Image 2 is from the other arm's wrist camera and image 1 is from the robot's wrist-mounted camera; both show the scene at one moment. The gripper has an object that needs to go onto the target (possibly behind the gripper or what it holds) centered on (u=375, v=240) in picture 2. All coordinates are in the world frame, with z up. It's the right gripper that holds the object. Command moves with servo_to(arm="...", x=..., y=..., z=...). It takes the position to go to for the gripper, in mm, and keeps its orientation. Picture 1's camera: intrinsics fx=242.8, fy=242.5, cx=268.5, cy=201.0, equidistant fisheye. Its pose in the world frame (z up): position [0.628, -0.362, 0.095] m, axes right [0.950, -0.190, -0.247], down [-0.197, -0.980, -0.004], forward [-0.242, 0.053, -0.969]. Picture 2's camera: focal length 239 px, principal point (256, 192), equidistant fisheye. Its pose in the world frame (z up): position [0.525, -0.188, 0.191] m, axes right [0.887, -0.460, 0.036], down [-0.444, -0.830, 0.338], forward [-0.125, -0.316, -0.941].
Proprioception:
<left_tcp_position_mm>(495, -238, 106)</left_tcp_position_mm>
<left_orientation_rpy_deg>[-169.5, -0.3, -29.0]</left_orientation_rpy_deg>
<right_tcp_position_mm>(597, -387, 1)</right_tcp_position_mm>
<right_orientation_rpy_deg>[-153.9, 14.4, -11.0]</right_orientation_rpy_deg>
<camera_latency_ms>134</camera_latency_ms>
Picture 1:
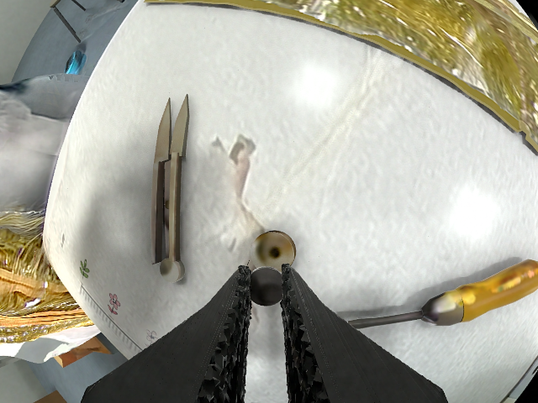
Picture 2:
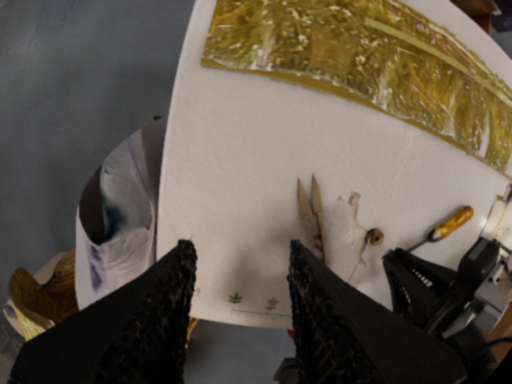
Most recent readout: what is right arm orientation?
[-153.9, 14.4, -11.0]
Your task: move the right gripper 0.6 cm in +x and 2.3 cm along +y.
servo_to(arm="right", x=603, y=-364, z=1)
